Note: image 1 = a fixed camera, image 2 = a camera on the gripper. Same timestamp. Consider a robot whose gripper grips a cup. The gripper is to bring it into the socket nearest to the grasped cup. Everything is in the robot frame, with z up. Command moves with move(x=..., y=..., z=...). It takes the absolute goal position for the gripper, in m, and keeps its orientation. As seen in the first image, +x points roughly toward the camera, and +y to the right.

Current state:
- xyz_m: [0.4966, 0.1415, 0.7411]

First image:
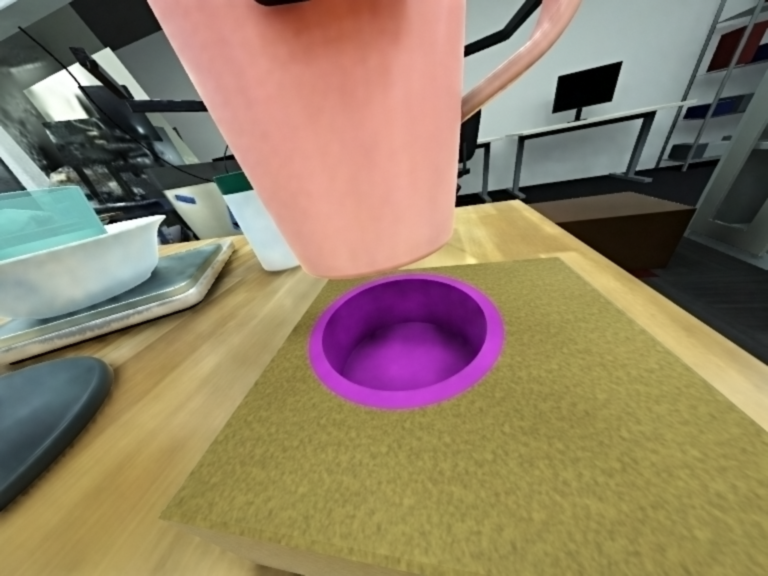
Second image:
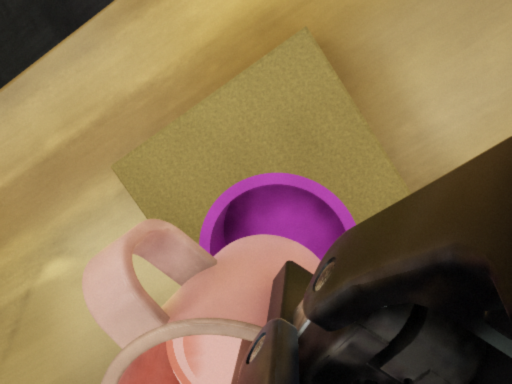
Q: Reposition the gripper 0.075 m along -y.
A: move(x=0.4966, y=0.0665, z=0.7411)
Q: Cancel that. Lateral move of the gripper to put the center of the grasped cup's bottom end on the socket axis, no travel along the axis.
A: move(x=0.5008, y=0.1452, z=0.7411)
